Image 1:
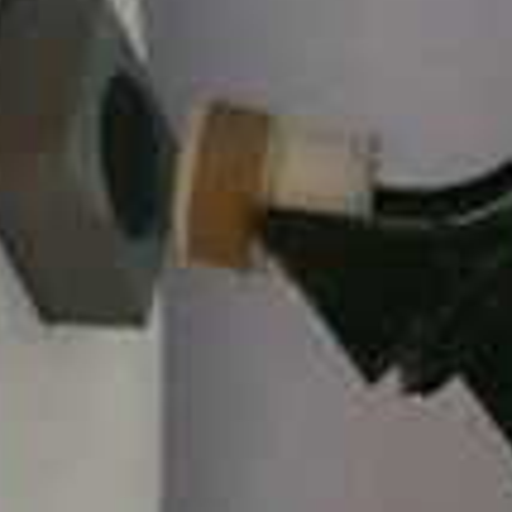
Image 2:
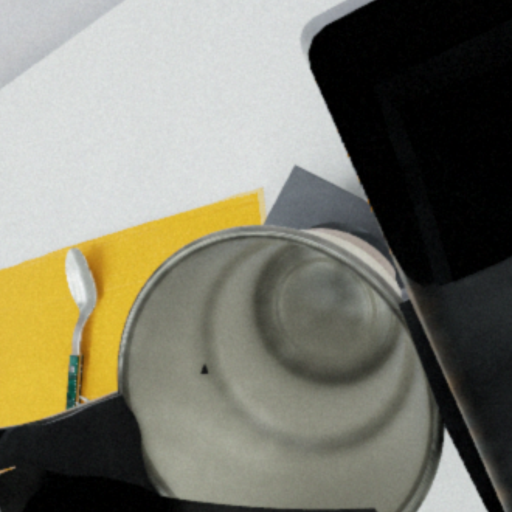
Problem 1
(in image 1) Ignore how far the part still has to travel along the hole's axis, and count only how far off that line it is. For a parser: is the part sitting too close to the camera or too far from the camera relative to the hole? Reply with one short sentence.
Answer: It is too far from the camera.
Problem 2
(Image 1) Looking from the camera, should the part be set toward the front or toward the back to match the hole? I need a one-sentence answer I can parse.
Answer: It should be set toward the front.
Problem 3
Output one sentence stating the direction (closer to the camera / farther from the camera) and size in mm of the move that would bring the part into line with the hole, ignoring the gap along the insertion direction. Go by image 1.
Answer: Move it 6.0 mm closer to the camera.
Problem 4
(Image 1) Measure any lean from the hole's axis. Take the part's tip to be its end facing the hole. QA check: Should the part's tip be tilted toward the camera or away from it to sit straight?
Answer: The tip should be tilted 12° away from the camera.
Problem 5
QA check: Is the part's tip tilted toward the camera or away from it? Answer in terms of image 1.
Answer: The tip is tilted 12° toward the camera.
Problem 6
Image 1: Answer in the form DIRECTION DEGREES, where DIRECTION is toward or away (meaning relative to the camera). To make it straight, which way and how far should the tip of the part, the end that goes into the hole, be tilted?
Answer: away 12
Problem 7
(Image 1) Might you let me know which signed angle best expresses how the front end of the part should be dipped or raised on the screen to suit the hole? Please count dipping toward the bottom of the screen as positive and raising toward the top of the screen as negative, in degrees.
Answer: +15°
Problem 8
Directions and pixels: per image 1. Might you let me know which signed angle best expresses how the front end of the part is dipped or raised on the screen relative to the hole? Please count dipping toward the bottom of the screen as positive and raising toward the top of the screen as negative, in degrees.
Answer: -15°
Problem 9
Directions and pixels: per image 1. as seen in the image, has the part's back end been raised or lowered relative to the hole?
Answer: it's been lowered.
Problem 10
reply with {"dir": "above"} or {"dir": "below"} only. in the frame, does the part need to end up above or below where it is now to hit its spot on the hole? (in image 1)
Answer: {"dir": "above"}
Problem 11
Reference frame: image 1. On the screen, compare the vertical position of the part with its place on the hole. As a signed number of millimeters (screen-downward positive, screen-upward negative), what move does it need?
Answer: -7.6 mm
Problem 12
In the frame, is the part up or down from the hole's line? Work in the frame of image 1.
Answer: It's down from the line in the frame.
